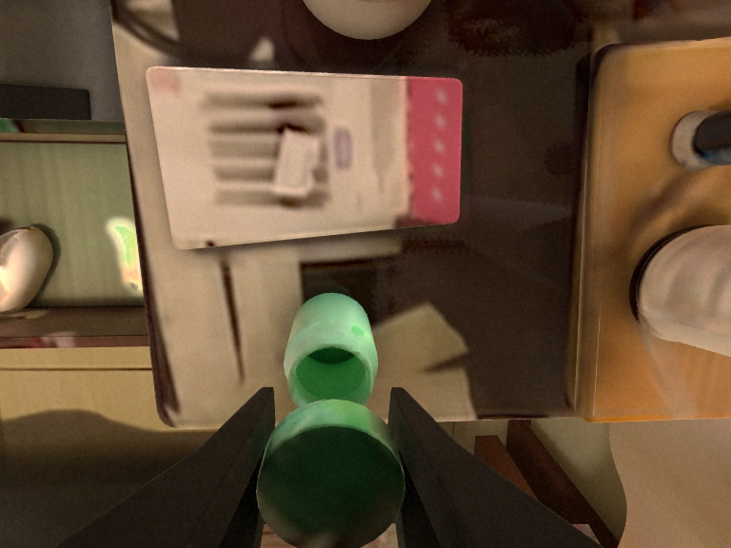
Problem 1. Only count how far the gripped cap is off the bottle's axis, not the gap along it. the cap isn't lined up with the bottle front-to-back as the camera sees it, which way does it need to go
forward, toward the camera
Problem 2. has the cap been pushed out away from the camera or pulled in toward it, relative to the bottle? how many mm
pushed out away from the camera, 2 mm
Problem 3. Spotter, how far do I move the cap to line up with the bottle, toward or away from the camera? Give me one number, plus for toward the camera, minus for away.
+2 mm
